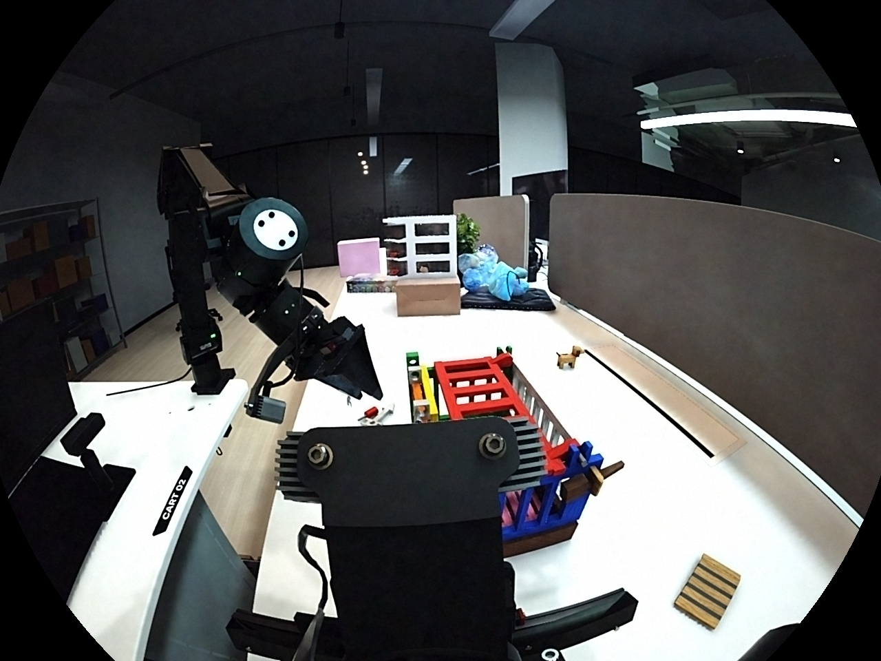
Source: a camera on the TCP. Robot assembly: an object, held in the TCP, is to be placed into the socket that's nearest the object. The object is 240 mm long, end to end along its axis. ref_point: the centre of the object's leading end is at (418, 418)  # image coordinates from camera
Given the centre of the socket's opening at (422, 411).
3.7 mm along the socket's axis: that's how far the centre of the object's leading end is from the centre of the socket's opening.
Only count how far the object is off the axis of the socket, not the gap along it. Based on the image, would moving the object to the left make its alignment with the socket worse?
Yes
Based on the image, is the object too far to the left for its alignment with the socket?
Yes
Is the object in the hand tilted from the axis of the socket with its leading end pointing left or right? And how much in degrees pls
Hard to tell from this view: probably between 16 deg left and 29 deg right. I'd look again from closer, or from another side.
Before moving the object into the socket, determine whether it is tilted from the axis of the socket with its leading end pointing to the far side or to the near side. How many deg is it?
Hard to tell from this view: somewhere between 37 deg to the near side and 7 deg to the far side. I'd look again from closer, or from another side.
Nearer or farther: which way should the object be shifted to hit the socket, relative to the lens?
Nearer
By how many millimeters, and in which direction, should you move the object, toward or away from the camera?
4.1 mm toward the camera
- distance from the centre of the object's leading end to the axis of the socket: 6.1 mm
